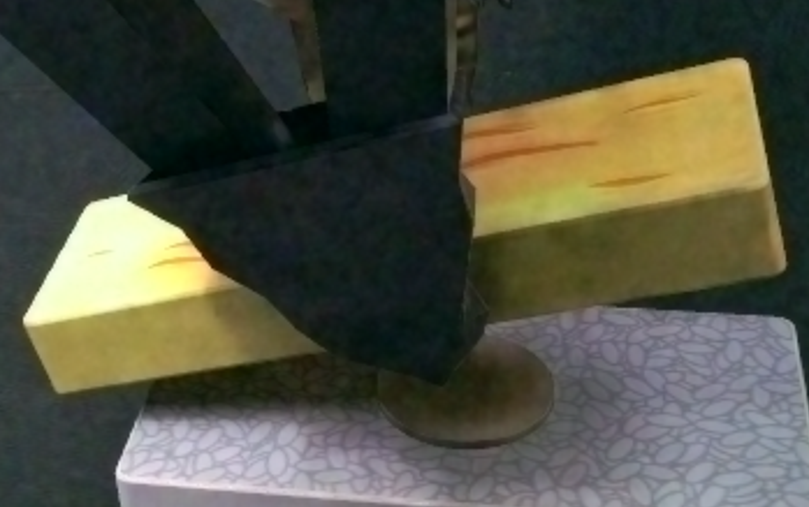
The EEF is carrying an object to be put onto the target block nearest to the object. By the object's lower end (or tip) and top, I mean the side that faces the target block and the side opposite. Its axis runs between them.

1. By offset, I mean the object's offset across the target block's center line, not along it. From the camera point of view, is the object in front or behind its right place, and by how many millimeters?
Behind, 2.8 mm

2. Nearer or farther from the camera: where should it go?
nearer

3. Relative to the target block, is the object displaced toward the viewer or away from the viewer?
Away from the viewer

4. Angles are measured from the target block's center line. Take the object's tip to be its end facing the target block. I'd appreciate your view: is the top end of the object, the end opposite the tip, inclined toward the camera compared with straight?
No

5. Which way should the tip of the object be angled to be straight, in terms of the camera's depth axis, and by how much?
Away from the camera, 2°

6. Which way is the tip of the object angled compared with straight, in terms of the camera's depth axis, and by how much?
Toward the camera, 2°

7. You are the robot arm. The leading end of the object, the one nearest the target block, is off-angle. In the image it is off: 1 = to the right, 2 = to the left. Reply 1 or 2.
1

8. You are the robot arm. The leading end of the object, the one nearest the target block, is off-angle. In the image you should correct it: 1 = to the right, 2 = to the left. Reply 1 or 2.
2

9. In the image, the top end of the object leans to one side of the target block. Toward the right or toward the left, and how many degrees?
Toward the left, 15°

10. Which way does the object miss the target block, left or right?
left

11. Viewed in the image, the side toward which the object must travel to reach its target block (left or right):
Right
